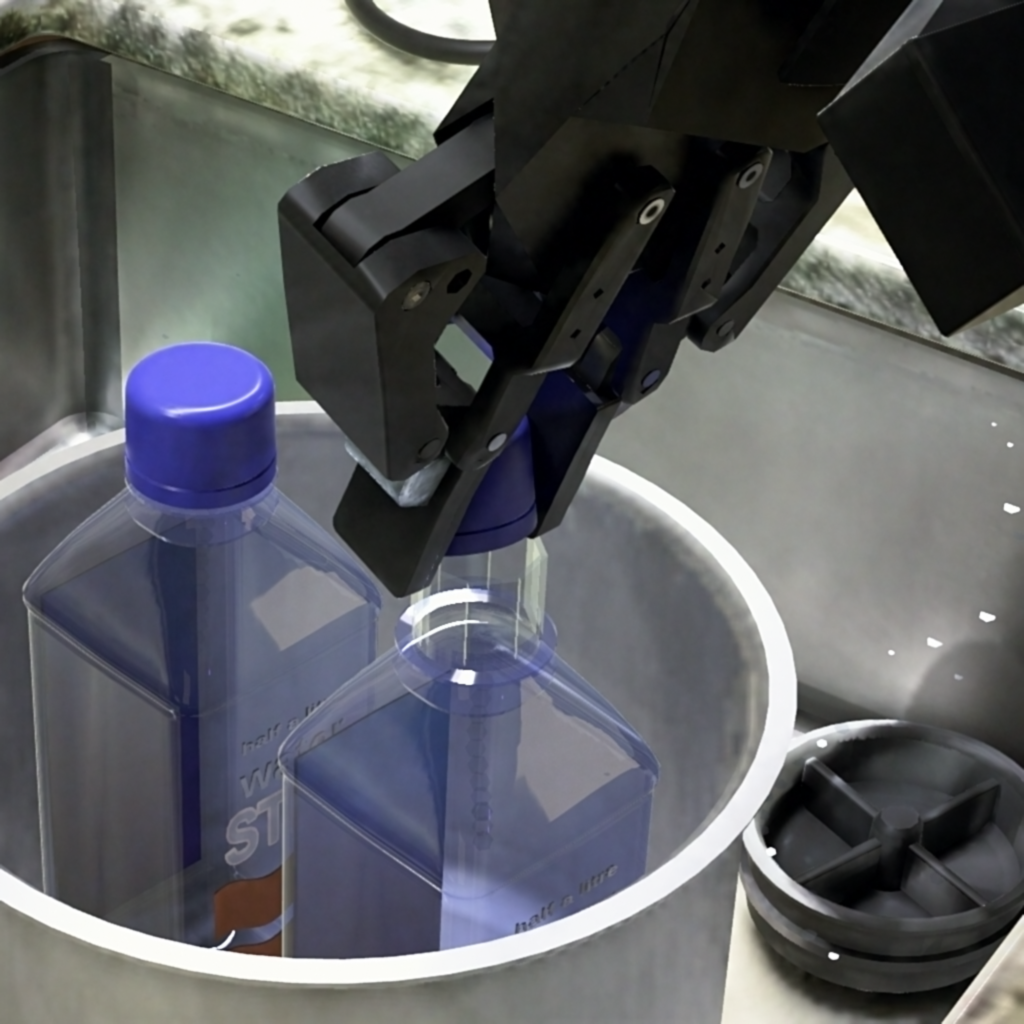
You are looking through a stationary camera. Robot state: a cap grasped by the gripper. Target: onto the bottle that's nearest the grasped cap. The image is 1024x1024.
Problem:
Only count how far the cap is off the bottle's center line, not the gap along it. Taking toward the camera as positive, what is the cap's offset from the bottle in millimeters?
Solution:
2.0 mm

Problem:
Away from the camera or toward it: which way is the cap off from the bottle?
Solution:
toward

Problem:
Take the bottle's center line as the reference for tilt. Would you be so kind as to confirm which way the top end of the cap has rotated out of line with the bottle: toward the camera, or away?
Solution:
Away

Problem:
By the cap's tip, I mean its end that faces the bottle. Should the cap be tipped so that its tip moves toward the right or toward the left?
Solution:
Its tip should move toward the left.

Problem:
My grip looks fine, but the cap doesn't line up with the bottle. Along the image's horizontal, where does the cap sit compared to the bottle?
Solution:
To the left of it.
